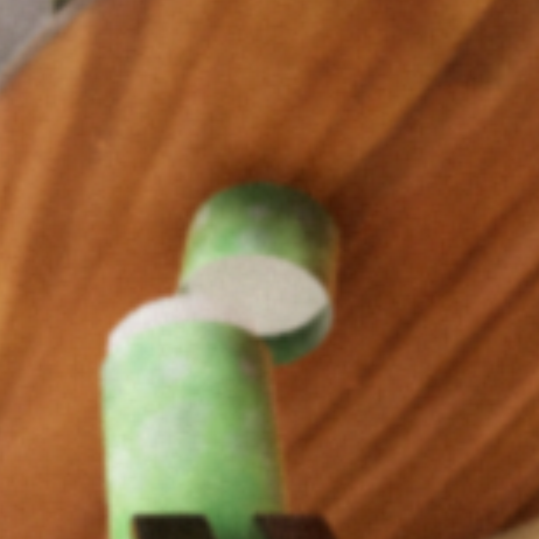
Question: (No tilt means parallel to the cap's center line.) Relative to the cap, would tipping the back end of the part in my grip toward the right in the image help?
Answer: No
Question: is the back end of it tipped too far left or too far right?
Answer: right
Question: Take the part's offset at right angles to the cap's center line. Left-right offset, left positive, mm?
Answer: 7 mm
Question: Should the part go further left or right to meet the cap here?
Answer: right
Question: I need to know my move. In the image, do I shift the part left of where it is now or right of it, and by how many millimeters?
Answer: Right of it, 7 mm
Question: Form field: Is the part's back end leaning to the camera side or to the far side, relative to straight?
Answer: The back end leans 10° to the far side.
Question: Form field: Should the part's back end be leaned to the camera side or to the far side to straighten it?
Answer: The back end should be leaned 10° to the camera side.
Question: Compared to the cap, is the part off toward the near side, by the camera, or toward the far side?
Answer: Toward the near side, 10 mm.
